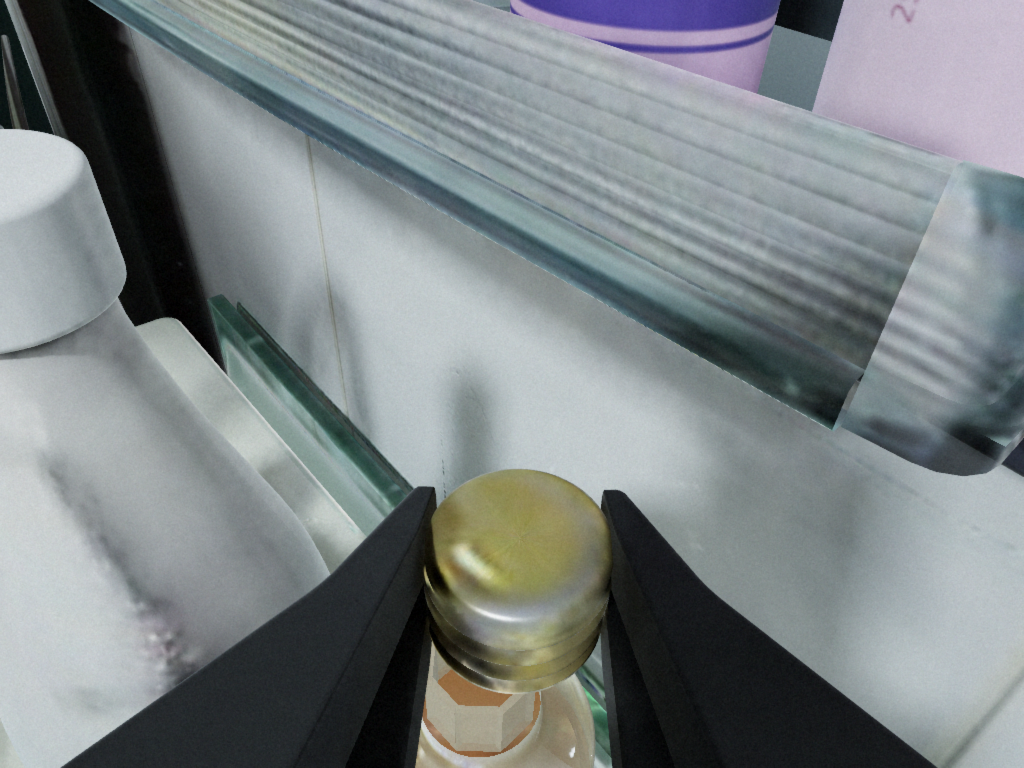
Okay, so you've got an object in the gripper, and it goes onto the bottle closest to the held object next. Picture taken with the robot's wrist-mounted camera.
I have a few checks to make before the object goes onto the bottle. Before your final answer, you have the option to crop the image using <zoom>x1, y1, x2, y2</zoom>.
<zoom>300, 358, 710, 768</zoom>
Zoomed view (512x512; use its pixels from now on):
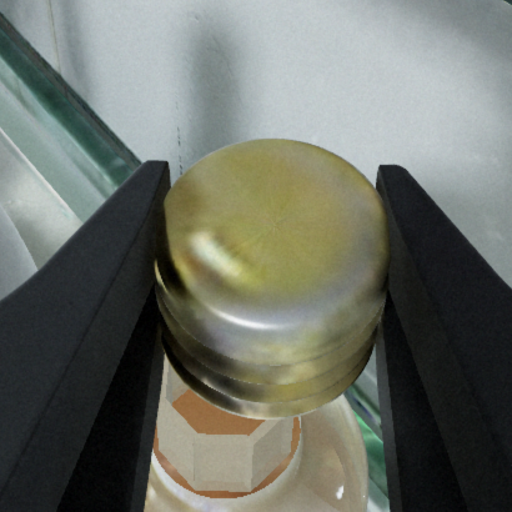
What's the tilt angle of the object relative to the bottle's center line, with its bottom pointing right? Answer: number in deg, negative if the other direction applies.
1
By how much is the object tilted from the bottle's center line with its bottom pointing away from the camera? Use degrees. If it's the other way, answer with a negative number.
4
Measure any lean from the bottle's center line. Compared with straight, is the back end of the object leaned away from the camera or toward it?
Toward the camera
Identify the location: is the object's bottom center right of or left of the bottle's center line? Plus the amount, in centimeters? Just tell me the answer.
right, 0.51 cm
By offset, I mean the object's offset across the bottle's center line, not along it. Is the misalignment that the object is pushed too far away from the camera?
No
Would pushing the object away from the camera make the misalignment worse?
No
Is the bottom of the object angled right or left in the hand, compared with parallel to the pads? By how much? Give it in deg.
left, 1°
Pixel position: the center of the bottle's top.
[226, 377]
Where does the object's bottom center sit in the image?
[268, 310]
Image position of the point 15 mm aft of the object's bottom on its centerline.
[271, 240]
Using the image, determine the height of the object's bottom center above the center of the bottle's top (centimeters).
2.67 cm
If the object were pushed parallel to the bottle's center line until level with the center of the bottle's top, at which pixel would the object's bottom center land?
[261, 421]
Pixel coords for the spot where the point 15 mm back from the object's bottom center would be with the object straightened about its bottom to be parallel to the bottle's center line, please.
[272, 232]
